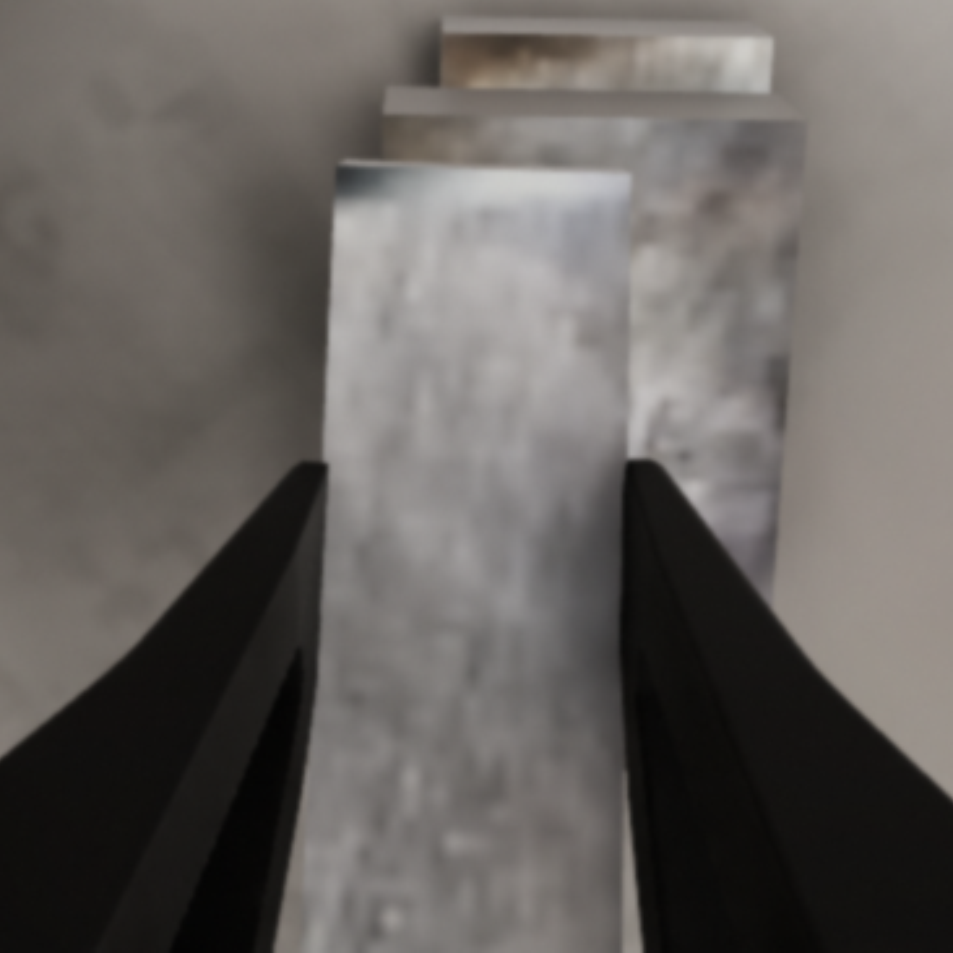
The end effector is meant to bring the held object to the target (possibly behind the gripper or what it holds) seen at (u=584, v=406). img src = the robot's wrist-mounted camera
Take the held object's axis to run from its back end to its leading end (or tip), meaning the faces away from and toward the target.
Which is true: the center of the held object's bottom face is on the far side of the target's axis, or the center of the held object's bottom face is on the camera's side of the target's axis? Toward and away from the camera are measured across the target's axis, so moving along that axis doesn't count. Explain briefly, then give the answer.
Leading end at [473, 543], target at [584, 406]
Gap along the axis ≈ 25.5 mm
Pushed straight on, it lands at [466, 401]
Its miss has a component of 22.4 px towards the camera
Scale that way ≈ 7.59 px/mm
Offset = 22.4 / 7.59 = 3.0 mm
=> Camera's side
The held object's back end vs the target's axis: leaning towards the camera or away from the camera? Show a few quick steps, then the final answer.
Leading end at [473, 543]
10 mm back along its center line: [471, 587]
If it were straight, that would be at [477, 618]
The difference has a component of 27.9 px towards the camera
At about 10.01 px/mm, that's 27.9 / 10.01 = 2.8 mm
Its back end leans asin(2.8 / 10) = 16° that way, so its leading end points away from the camera
=> Towards
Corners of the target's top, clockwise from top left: [379, 111], [810, 118], [769, 675], [371, 676]
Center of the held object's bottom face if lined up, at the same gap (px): [618, 548]
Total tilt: 16 degrees
